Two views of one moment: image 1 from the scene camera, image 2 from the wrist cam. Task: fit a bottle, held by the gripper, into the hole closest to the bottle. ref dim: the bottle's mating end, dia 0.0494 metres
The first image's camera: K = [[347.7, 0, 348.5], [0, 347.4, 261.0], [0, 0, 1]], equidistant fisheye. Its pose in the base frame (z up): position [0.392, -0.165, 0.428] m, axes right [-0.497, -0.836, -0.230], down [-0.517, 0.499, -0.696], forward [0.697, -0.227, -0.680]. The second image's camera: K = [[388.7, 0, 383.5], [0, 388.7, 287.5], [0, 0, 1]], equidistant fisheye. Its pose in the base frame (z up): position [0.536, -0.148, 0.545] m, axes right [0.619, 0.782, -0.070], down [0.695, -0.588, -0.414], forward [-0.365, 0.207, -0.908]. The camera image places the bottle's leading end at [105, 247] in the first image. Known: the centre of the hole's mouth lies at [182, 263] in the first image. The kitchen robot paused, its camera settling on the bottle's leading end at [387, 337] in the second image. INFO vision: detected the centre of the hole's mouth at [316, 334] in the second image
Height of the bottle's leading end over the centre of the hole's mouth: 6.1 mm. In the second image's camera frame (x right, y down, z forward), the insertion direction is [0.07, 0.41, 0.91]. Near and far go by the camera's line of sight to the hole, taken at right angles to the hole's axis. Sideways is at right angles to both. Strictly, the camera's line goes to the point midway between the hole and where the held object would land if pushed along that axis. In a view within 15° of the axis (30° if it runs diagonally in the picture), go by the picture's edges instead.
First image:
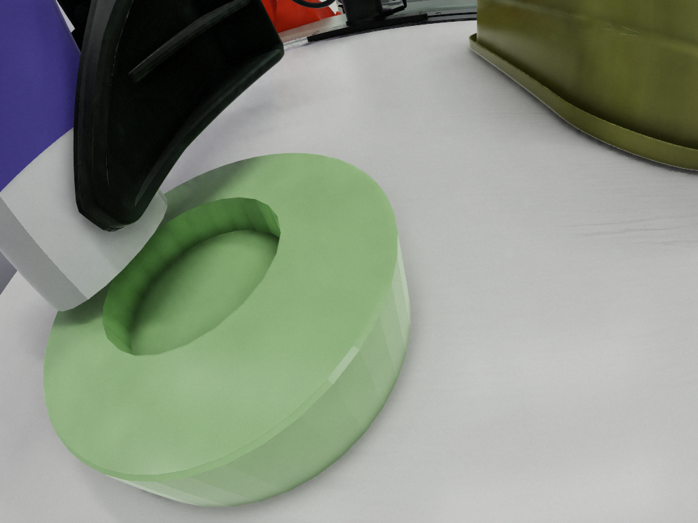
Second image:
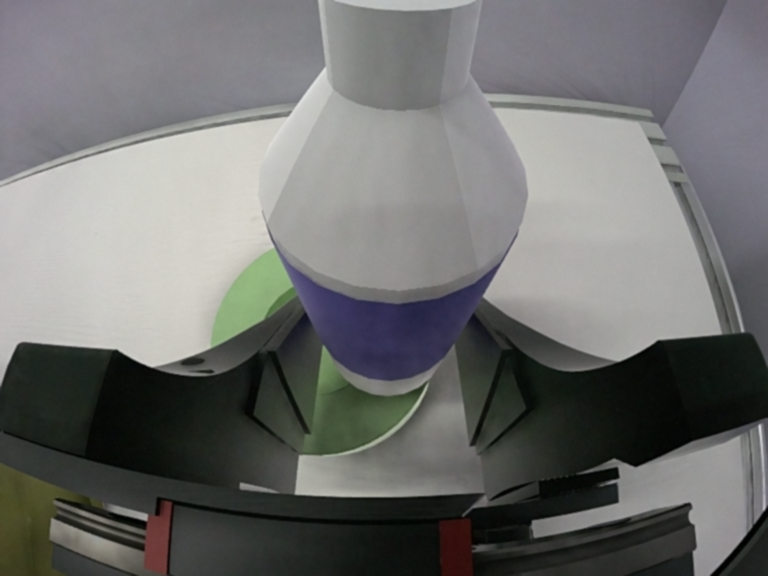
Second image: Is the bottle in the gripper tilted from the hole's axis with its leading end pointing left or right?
left

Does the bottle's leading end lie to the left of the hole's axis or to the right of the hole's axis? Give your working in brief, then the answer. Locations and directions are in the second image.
Leading end at [387, 337], hole at [316, 334]
Gap along the axis ≈ 6.1 mm
Pushed straight in, it lands at [388, 341]
Its miss has a component of 61.0 px right
Scale that way ≈ 2.26 px/mm
Offset = 61.0 / 2.26 = 27.0 mm
Final answer: right

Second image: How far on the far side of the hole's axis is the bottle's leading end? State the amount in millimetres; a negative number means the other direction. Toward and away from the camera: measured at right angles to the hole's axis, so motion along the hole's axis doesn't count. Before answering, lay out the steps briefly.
The second image: leading end at [387, 337], hole at [316, 334]
The first image: leading end at [105, 247], hole at [182, 263]
Let g be the gap along the axis, d the offset away from the second image's camera, and s the offset to the right in the second image
s ≈ 27.0 mm
In the second image it looks -19.1 mm out along the axis: 0.38 g + 0.91 d - 0.19 s = -19.1
In the first image it looks 19.0 mm out along the axis: 0.87 g - 0.46 d + 0.2 s = 19.0
Solving: g = 6.2 mm, d = -17.9 mm
Final answer: -17.9
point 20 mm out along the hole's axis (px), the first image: [140, 201]
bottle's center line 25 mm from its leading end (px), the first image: [57, 185]
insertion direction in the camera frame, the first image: [0.23, 0.70, 0.68]
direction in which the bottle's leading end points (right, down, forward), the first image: [0.30, 0.69, 0.66]
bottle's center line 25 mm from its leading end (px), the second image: [388, 317]
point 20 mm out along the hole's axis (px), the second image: [304, 319]
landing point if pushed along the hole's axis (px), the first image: [116, 261]
